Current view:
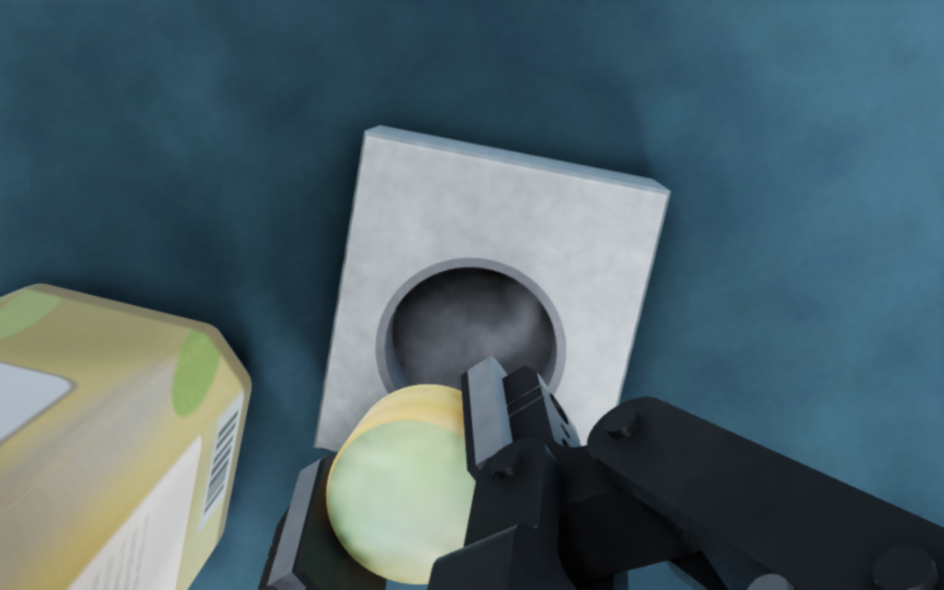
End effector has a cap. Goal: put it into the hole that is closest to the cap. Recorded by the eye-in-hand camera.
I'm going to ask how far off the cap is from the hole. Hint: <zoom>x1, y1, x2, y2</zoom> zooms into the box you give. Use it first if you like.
<zoom>210, 20, 780, 590</zoom>
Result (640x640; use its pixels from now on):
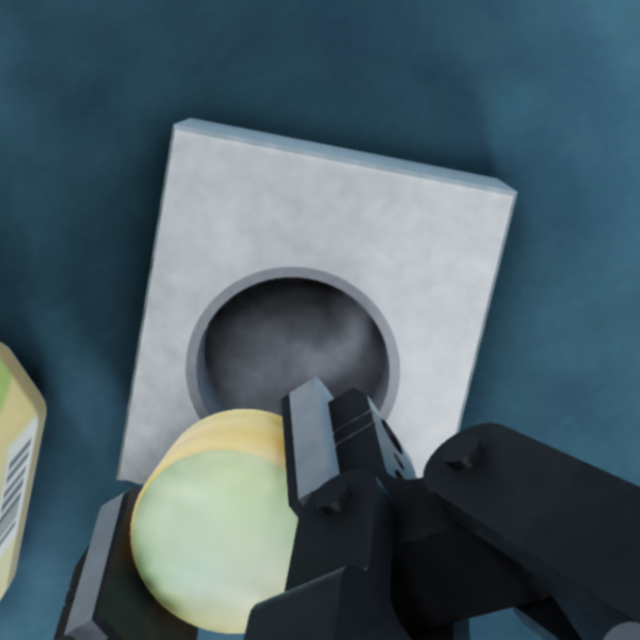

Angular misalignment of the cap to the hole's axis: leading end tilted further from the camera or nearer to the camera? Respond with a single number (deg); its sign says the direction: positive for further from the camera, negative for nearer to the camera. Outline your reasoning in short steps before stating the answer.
If it were straight, the cap would be seen about 25° from end-on
It's seen about 22° from end-on
Its back end leans 25 - 22 = 3° nearer to the camera, so its leading end points further from the camera
Answer: 3

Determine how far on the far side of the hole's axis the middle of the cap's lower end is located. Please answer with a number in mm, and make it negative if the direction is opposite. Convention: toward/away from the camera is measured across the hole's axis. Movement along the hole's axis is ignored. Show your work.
Leading end at [248, 496], hole at [292, 371]
Gap along the axis ≈ 10.1 mm
Pushed straight in, it lands at [252, 473]
Its miss has a component of 106.7 px further from the camera
Scale that way ≈ 5.14 px/mm
Offset = 106.7 / 5.14 = 20.8 mm
Answer: 20.8

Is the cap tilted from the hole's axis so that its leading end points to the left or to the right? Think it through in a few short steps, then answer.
Leading end at [248, 496]
20 mm back along its center line: [229, 542]
If it were straight, that would be at [238, 549]
The difference has a component of 9.7 px to the left
At about 6.38 px/mm, that's 9.7 / 6.38 = 1.5 mm
Its back end leans asin(1.5 / 20) = 4° that way, so its leading end points to the right
Answer: Right

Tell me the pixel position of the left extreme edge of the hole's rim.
[196, 356]

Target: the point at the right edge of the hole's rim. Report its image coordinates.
[388, 387]

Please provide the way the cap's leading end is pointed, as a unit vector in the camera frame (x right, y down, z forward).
[0.10, -0.18, 0.98]

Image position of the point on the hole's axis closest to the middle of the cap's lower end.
[290, 389]
